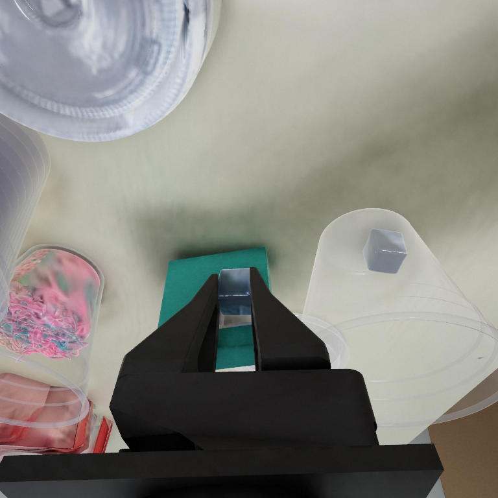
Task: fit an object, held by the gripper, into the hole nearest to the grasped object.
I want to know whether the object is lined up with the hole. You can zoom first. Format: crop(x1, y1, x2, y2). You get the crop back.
crop(200, 270, 300, 370)
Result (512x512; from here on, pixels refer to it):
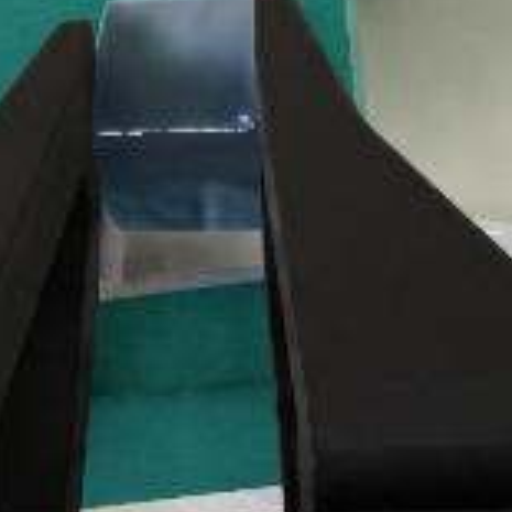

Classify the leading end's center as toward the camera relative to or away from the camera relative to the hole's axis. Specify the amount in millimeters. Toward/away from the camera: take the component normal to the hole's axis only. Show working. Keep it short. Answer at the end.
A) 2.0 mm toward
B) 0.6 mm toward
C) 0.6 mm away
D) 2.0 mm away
Leading end at (209, 162), hole at (196, 191)
Gap along the axis ≈ 6.2 mm
Pushed straight in, it lands at (219, 199)
Its miss has a component of 15.3 px toward the camera
Scale that way ≈ 7.49 px/mm
Offset = 15.3 / 7.49 = 2.0 mm
Answer: A

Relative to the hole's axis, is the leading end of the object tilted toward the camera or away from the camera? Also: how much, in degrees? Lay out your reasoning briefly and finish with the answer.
If it were straight, the object would be seen about 40° from end-on
It's seen about 35° from end-on
Its tail end leans 40 - 35 = 5° toward the camera, so its leading end points away from the camera
Answer: Away, 5 degrees

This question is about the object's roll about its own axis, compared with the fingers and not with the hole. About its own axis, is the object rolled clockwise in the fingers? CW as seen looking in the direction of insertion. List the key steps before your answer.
Across its leading end, its midline runs from (121, 164) to (298, 160)
Square in the fingers, that would run from (120, 171) to (298, 153)
So it's rolled about 6° clockwise
Answer: Yes

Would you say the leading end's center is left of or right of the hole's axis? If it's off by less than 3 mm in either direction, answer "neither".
neither

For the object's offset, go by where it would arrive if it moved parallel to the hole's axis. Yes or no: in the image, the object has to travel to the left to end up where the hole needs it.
Yes

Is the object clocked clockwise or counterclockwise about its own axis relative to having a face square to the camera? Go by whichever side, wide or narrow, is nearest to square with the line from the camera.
Clockwise

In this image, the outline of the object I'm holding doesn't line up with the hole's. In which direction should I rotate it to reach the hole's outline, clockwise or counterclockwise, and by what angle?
Counterclockwise, 8°.

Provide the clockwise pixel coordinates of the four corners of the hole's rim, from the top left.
(100, 128), (291, 102), (301, 258), (95, 285)

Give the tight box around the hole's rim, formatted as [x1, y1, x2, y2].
[95, 102, 301, 285]

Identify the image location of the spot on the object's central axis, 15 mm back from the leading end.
(180, 76)

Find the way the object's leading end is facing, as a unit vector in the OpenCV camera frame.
[0.16, 0.65, 0.74]

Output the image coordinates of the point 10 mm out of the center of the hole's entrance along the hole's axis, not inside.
(177, 130)
